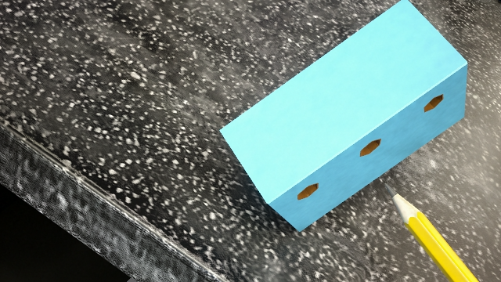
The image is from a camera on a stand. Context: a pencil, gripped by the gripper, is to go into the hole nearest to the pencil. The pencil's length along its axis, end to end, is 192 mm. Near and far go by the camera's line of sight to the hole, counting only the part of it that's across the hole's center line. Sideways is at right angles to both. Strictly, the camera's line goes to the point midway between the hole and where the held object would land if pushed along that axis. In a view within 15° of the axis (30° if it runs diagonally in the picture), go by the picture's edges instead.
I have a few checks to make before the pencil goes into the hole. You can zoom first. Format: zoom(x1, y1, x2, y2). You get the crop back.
zoom(290, 120, 450, 280)
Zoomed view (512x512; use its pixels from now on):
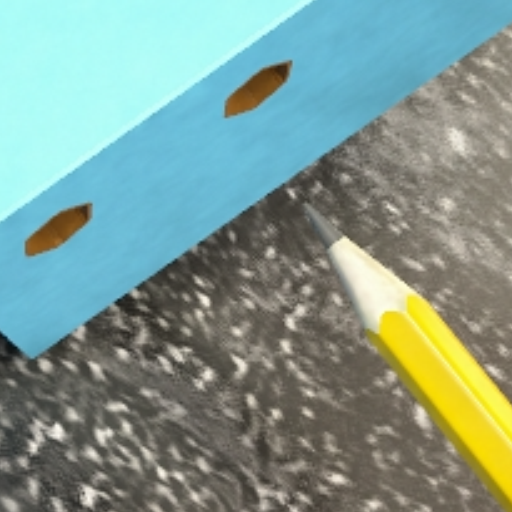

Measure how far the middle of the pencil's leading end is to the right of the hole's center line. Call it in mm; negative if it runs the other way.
-3.7

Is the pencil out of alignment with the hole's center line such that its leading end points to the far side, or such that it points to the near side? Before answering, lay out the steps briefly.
If it were straight, the pencil would be seen about 74° from end-on
It's seen about 81° from end-on
Its back end leans 81 - 74 = 7° to the far side, so its leading end points to the near side
=> Near side

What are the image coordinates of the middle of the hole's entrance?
x=257, y=89

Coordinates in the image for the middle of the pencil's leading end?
x=303, y=203

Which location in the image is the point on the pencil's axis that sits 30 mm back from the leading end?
x=486, y=431

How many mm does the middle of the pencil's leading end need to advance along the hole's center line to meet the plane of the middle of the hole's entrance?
13.3 mm

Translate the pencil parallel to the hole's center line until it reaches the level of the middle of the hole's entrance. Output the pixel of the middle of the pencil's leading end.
x=232, y=110
